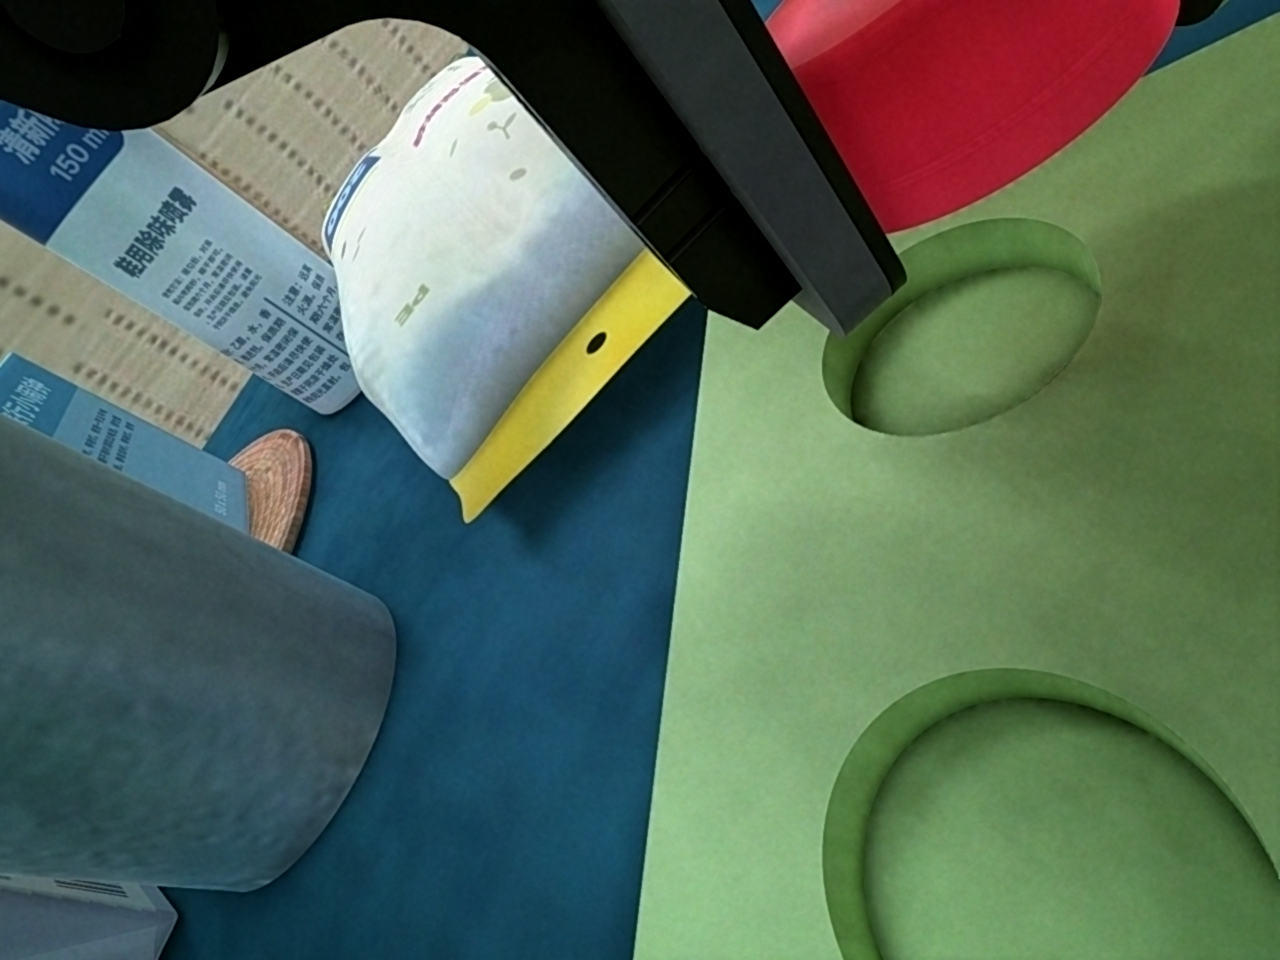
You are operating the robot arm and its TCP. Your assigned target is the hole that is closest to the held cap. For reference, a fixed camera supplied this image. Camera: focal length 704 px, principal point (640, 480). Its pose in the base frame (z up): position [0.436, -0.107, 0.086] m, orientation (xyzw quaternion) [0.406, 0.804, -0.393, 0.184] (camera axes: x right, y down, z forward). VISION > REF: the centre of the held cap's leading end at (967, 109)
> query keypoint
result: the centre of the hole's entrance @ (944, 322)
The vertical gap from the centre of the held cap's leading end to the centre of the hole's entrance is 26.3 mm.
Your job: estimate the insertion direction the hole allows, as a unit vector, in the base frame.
[0.00, 0.00, -1.00]
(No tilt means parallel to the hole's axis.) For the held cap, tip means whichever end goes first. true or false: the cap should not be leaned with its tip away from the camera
false
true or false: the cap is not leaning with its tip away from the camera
true
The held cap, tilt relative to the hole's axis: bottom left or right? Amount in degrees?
Right, 3°
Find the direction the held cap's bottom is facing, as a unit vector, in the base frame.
[0.05, 0.14, -0.99]
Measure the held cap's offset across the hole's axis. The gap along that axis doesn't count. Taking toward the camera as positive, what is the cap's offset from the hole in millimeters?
4 mm
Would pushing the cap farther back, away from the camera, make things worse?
No
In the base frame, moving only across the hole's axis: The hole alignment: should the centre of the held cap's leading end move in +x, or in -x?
+x
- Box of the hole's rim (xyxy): [821, 218, 1100, 435]
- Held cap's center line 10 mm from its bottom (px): (916, 6)
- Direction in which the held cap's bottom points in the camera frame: [0.65, 0.57, 0.50]
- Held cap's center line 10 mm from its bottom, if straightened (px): (926, 7)
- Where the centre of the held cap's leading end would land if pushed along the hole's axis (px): (1044, 301)
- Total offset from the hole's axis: 11 mm
